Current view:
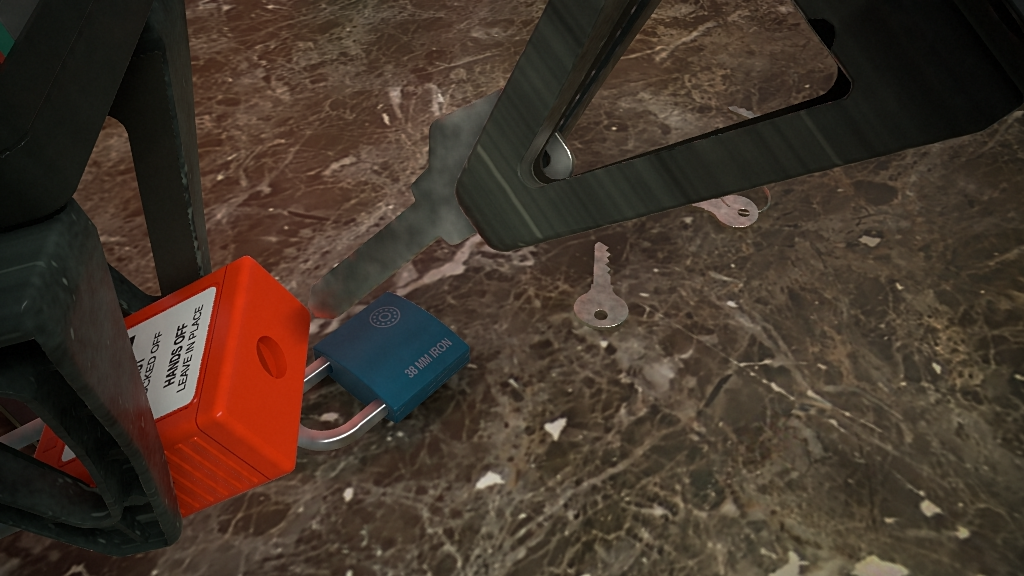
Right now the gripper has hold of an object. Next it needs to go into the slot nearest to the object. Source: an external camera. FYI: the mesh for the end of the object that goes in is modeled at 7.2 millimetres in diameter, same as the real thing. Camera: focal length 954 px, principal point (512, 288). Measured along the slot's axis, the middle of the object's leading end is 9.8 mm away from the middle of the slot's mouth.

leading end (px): (313, 310)
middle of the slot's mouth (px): (271, 357)
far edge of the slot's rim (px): (282, 351)
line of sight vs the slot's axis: 58°
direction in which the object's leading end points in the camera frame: [-0.75, 0.56, 0.35]
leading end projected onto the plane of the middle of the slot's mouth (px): (271, 331)
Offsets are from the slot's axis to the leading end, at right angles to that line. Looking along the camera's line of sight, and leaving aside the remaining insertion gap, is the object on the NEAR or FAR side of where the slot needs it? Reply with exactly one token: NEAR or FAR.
FAR
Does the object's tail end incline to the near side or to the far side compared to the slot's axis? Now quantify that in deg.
near side, 3°
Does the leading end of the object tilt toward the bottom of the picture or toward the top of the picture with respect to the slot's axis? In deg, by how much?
down, 11°
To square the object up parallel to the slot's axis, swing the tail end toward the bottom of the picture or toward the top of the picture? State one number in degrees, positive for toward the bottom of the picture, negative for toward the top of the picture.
+11
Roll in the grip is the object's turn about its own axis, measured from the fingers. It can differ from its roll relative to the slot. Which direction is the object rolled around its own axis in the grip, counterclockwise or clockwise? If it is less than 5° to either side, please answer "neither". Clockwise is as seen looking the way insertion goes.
neither
